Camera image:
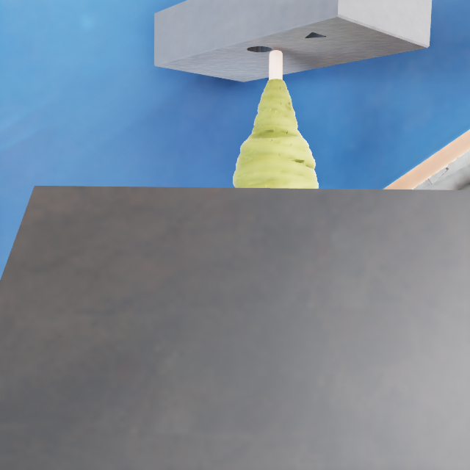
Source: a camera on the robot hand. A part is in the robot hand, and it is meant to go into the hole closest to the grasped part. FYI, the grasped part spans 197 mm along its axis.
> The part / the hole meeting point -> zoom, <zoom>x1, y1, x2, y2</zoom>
<zoom>190, 20, 320, 150</zoom>
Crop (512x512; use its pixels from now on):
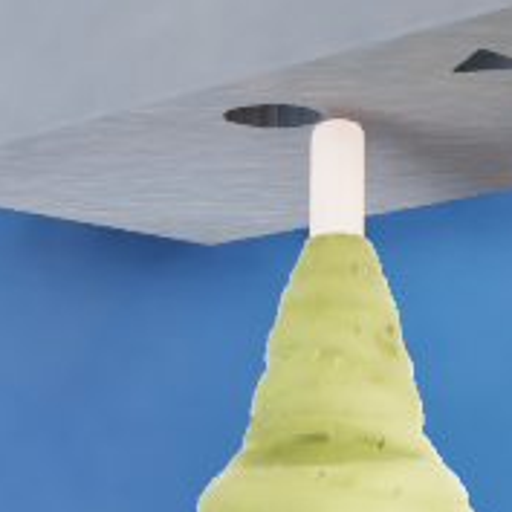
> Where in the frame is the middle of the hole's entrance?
(273, 116)
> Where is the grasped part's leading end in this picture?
(337, 127)
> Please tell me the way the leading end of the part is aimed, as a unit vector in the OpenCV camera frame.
[0.02, -1.00, 0.07]
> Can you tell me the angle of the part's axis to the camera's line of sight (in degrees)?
67°
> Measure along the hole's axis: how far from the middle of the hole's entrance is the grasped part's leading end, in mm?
1.3 mm
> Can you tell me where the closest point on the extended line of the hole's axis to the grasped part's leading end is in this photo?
(273, 132)
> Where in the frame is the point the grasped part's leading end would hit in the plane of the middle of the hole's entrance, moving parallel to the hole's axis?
(338, 110)
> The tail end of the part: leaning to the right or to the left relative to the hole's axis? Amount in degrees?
Right, 1°
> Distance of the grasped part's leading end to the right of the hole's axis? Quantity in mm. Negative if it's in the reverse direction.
+5.4
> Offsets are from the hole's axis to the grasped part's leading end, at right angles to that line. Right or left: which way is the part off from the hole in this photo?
It's off to the right.
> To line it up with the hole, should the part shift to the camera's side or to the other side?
the other side
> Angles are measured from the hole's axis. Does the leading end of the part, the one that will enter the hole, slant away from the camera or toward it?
away
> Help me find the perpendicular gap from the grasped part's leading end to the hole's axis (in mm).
5.7 mm
